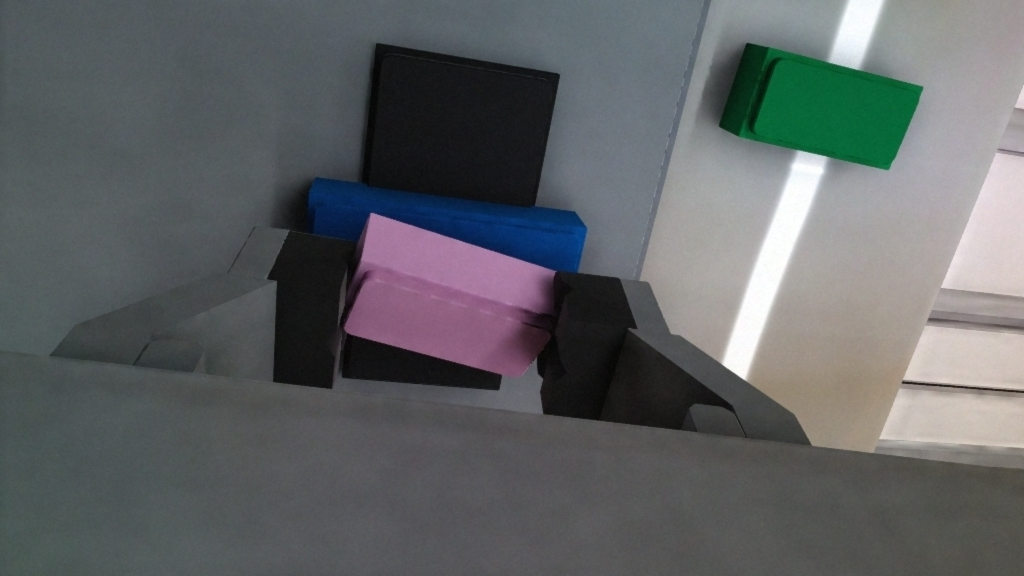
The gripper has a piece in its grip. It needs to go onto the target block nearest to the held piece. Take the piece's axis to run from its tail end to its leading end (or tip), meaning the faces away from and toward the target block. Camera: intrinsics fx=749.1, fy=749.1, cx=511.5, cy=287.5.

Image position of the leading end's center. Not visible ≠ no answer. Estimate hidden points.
(453, 276)
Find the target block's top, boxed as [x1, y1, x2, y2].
[307, 201, 583, 308]
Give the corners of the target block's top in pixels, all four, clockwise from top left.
(313, 201), (583, 235), (567, 308), (307, 280)
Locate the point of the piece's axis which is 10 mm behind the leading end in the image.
(448, 324)
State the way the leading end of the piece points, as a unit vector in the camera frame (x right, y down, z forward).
[0.01, -0.75, 0.67]
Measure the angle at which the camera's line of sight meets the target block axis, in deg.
21°
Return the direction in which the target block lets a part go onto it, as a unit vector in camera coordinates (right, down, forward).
[-0.14, -0.39, 0.91]
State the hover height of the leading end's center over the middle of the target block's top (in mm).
9.2 mm
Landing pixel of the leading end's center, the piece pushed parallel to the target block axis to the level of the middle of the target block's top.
(449, 256)
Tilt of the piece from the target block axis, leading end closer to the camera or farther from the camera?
closer
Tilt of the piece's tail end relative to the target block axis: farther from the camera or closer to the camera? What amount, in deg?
farther, 24°
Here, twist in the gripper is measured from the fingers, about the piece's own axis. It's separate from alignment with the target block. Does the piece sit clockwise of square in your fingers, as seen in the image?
Yes
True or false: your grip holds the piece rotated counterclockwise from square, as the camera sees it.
False
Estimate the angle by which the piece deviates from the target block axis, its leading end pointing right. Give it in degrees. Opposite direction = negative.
11
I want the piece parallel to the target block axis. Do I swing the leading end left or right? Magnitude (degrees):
left, 11°
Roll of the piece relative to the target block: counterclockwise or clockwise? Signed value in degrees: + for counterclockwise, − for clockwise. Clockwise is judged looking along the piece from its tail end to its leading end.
-12
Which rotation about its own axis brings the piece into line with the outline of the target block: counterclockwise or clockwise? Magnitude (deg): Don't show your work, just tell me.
counterclockwise, 12°
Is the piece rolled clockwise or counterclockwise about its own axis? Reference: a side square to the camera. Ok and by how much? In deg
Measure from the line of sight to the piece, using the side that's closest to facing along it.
clockwise, 17°
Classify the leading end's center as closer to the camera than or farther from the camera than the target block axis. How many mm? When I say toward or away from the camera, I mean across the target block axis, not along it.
closer, 0.3 mm
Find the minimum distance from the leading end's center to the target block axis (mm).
0.4 mm
